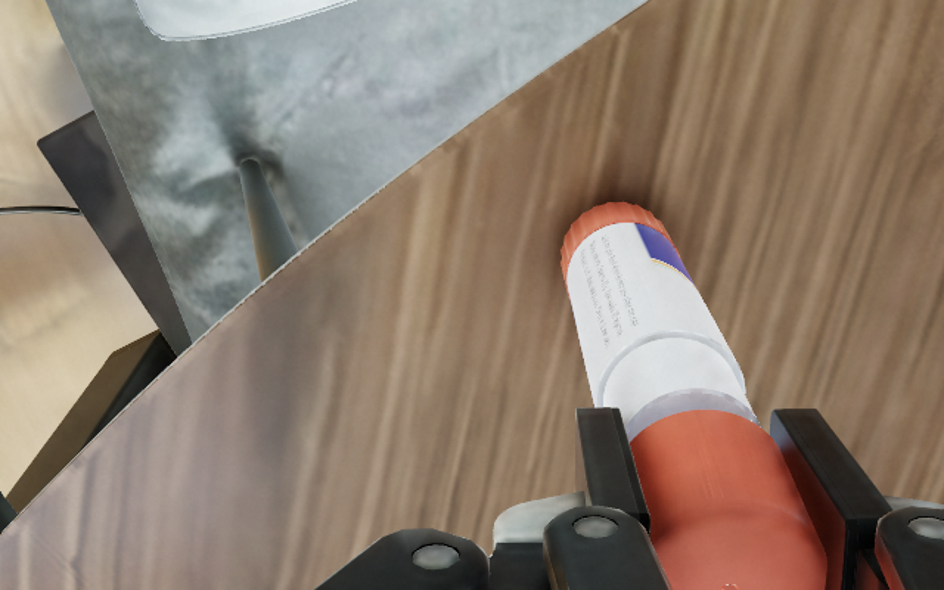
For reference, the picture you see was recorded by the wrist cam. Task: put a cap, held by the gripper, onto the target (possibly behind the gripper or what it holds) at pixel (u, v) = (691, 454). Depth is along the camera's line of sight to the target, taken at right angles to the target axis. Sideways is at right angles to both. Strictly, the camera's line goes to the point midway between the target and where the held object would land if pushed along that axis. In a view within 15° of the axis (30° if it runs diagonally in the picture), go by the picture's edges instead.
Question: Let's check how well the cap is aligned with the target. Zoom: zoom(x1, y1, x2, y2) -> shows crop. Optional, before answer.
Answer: zoom(500, 300, 790, 590)
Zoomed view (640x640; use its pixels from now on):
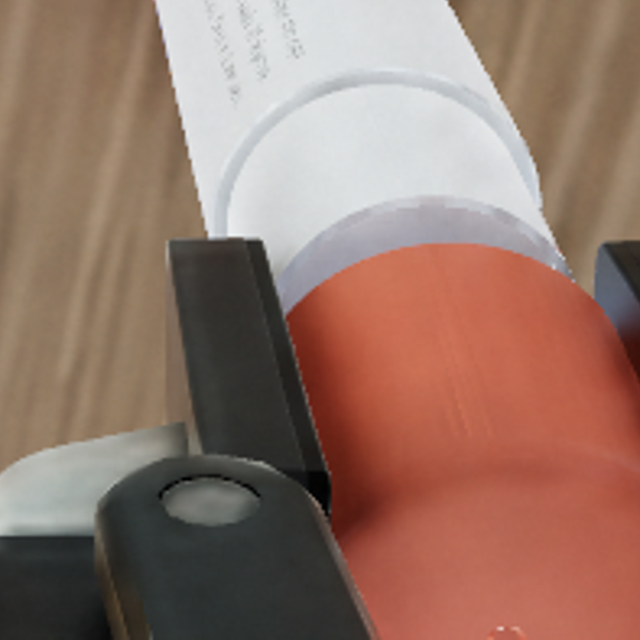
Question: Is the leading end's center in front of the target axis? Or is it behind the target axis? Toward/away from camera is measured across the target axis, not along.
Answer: behind
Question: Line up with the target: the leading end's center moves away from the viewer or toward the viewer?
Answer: toward
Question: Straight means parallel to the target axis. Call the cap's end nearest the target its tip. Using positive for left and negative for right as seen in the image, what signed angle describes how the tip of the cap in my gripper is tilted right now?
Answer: -2°
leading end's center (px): [438, 411]
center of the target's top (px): [420, 342]
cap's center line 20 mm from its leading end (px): [489, 584]
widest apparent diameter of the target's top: 327 px
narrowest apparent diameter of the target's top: 281 px
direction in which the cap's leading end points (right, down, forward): [0.04, -0.36, 0.93]
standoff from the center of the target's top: 4.7 mm
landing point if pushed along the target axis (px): [425, 377]
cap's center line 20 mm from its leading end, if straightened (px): [503, 582]
